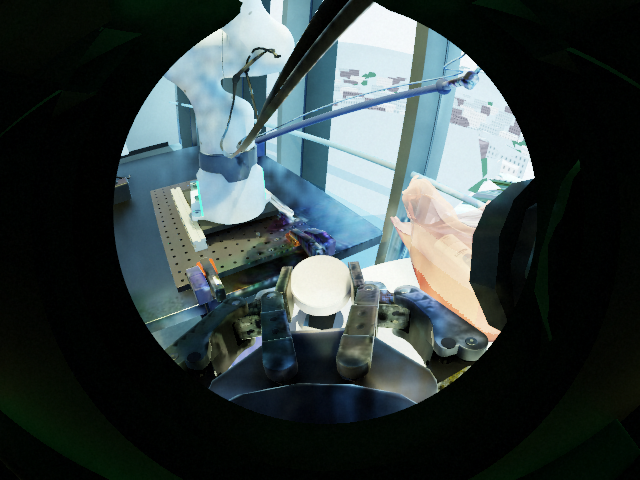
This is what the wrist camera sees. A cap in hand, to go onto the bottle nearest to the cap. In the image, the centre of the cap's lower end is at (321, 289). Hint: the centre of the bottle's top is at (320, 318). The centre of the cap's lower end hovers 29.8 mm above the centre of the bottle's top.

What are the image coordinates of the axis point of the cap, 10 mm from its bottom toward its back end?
(320, 281)

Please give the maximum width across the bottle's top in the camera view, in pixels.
47

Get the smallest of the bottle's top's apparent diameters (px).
36

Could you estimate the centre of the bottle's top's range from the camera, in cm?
20.6 cm

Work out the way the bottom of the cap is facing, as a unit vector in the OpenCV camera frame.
[0.06, 0.66, 0.75]

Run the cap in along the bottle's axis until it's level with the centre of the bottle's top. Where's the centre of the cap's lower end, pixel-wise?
(318, 317)

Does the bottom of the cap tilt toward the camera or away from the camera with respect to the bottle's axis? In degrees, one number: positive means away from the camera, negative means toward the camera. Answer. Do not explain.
15

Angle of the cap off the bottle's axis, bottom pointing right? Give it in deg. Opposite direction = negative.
7

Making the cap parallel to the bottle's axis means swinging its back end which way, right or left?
right
